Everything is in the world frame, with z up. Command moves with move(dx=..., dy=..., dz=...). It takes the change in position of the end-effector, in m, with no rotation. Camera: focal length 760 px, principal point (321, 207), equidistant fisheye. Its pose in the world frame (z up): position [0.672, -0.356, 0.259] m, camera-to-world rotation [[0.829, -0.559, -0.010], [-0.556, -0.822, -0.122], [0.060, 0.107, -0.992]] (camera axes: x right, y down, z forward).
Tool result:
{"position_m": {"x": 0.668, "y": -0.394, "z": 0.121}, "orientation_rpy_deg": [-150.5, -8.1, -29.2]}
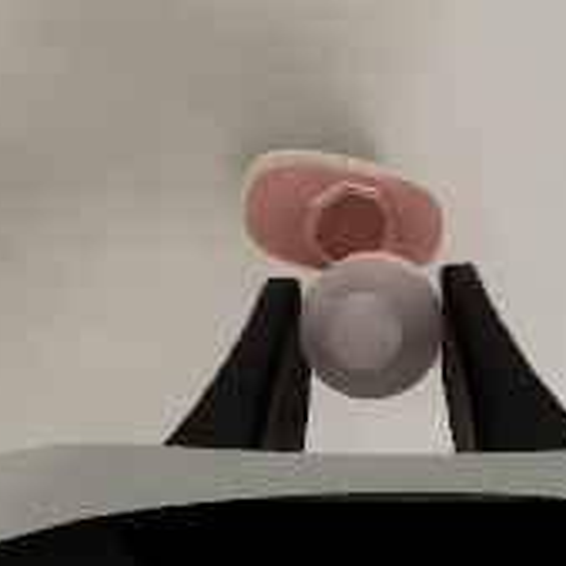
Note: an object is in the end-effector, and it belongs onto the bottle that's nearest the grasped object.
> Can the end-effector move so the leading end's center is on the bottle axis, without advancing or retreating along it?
move(dx=0.006, dy=0.013, dz=0.000)
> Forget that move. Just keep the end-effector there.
move(dx=0.000, dy=0.000, dz=0.000)
